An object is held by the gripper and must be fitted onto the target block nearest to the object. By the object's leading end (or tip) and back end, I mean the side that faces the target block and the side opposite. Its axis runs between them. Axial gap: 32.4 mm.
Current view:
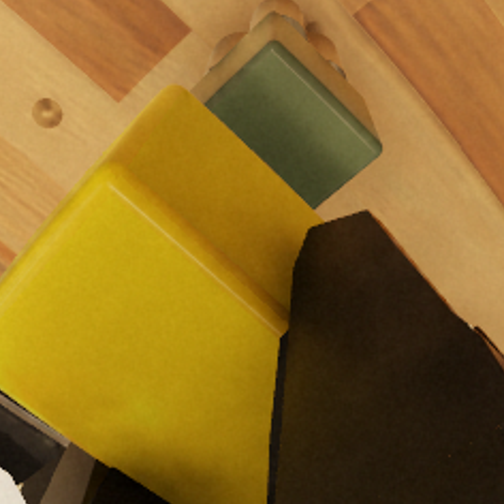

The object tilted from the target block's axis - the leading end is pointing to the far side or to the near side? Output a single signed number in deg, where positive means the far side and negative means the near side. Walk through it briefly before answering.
If it were straight, the object would be seen about 37° from end-on
It's seen about 34° from end-on
Its back end leans 37 - 34 = 3° to the near side, so its leading end points to the far side
Answer: 3

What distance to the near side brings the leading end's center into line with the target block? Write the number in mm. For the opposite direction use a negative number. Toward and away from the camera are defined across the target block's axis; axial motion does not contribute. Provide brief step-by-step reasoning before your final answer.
Leading end at [270, 303], target block at [272, 151]
Gap along the axis ≈ 32.4 mm
Pushed straight on, it lands at [271, 195]
Its miss has a component of 44.5 px to the far side
Scale that way ≈ 5.1 px/mm
Offset = 44.5 / 5.1 = 8.7 mm
Answer: 8.7

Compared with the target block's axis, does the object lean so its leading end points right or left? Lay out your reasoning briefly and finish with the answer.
Leading end at [270, 303]
20 mm back along its center line: [258, 402]
If it were straight, that would be at [268, 409]
The difference has a component of 9.6 px left
At about 8.89 px/mm, that's 9.6 / 8.89 = 1.1 mm
Its back end leans asin(1.1 / 20) = 3° that way, so its leading end points right
Answer: right

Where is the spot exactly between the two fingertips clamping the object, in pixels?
[267, 378]

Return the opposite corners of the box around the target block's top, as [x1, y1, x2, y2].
[155, 36, 389, 250]

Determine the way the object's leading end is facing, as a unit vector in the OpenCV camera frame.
[0.10, -0.56, 0.82]

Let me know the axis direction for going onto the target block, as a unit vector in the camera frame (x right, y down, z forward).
[0.04, -0.61, 0.79]

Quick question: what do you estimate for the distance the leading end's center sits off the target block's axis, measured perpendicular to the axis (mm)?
8.7
